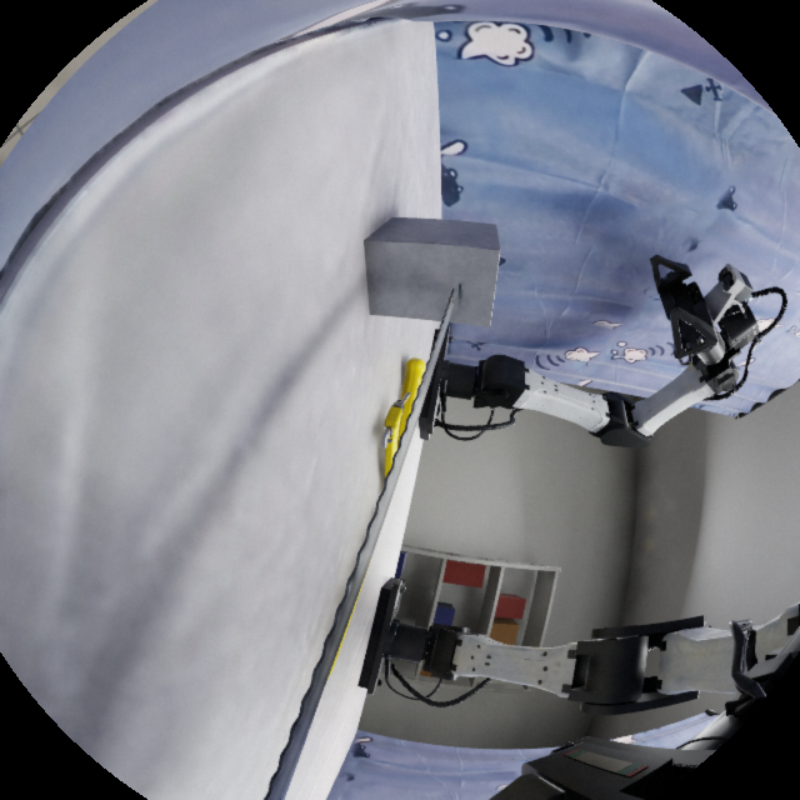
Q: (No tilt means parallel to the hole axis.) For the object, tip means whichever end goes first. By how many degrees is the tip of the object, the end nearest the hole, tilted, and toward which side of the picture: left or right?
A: 2° to the right
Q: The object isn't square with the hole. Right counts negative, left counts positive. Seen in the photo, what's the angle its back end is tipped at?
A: 2°
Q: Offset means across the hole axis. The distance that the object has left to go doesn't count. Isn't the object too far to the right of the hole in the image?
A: No
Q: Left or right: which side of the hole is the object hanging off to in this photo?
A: left
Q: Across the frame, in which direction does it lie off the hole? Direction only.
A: left
